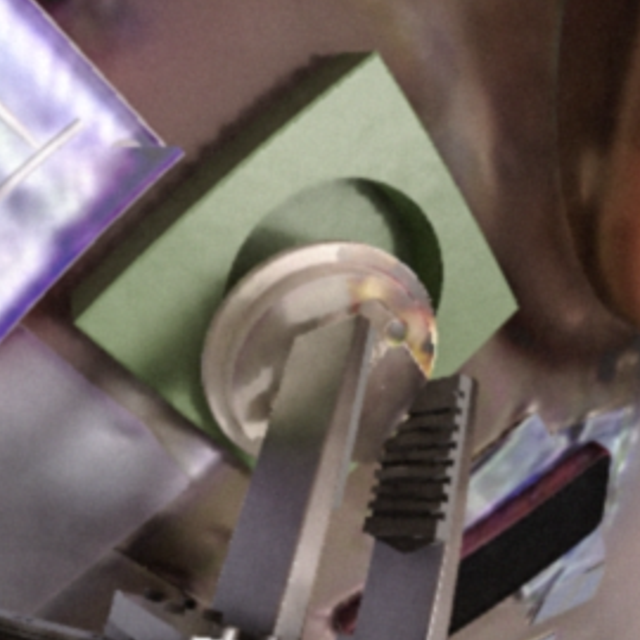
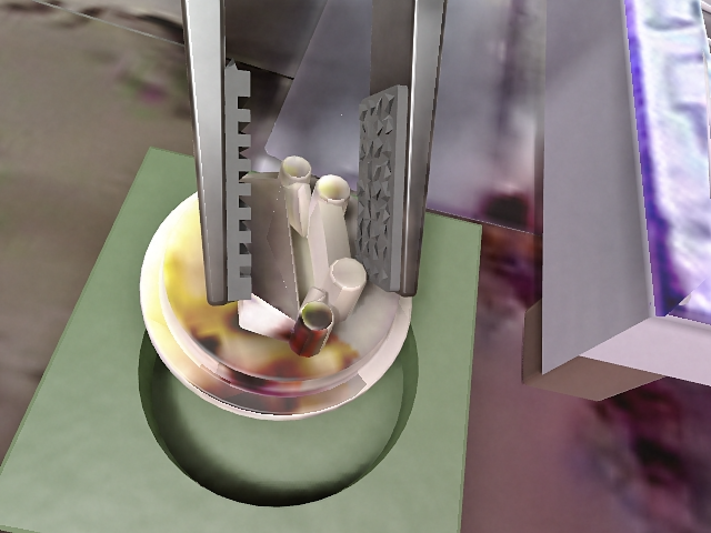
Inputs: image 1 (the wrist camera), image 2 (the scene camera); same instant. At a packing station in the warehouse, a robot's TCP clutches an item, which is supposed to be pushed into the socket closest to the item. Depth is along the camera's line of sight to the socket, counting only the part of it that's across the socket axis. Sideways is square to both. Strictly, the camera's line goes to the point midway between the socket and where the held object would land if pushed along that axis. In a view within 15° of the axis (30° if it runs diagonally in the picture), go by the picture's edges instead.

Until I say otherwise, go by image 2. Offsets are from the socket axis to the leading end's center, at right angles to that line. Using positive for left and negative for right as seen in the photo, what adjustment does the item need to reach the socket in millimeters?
-2.0 mm

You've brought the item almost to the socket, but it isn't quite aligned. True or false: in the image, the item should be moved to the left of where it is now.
False

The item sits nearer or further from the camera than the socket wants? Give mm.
Further, 15.6 mm.

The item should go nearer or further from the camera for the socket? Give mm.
Nearer, 15.6 mm.

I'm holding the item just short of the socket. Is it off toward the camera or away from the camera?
It's off away from the camera.

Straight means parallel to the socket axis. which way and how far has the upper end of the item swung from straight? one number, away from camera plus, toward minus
+3°

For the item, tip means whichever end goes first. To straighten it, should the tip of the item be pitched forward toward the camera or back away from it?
The tip should be pitched back away from the camera.

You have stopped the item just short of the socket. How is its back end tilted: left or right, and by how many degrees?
Right, 5°

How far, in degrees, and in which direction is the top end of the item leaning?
5° to the right
